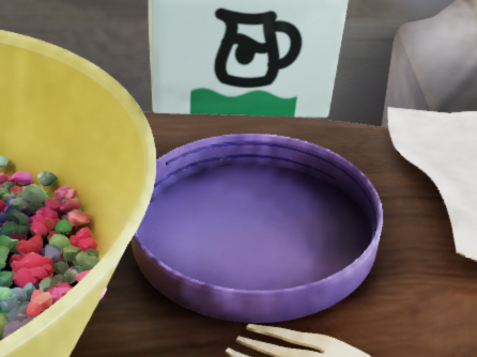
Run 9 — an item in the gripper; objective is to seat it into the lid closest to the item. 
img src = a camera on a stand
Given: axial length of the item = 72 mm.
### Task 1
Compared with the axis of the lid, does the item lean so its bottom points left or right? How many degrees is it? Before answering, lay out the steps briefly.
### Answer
Bottom at (234, 72)
20 mm back along its center line: (238, 11)
If it were straight, that would be at (233, 11)
The difference has a component of 4.7 px right
At about 3.41 px/mm, that's 4.7 / 3.41 = 1.4 mm
Its upper end leans asin(1.4 / 20) = 4° that way, so its bottom points left
Final answer: 4° left

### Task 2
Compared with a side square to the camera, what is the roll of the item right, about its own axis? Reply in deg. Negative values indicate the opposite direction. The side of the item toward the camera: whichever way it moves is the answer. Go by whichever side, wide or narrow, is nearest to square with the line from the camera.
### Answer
7

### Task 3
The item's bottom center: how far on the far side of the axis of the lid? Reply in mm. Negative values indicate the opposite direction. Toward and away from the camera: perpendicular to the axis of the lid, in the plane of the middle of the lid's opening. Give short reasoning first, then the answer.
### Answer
Bottom at (234, 72), lid at (256, 203)
Gap along the axis ≈ 57.9 mm
Pushed straight in, it lands at (235, 215)
Its miss has a component of 12.4 px toward the camera
Scale that way ≈ 1.71 px/mm
Offset = 12.4 / 1.71 = 7.3 mm
Final answer: -7.3

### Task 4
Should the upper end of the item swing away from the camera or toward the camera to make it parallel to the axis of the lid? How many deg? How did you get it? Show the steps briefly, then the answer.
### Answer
Bottom at (234, 72)
20 mm back along its center line: (238, 11)
If it were straight, that would be at (233, 11)
The difference has a component of 0.2 px toward the camera
At about 1.49 px/mm, that's 0.2 / 1.49 = 0.1 mm
Its upper end leans asin(0.1 / 20) = 0° that way
Final answer: 0°

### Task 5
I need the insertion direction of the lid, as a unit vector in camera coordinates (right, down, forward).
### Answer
[-0.08, 0.74, 0.67]

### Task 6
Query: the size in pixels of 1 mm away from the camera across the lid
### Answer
1.7

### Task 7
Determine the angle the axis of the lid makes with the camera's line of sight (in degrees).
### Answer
52

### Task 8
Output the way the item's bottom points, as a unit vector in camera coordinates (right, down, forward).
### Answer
[-0.15, 0.73, 0.67]
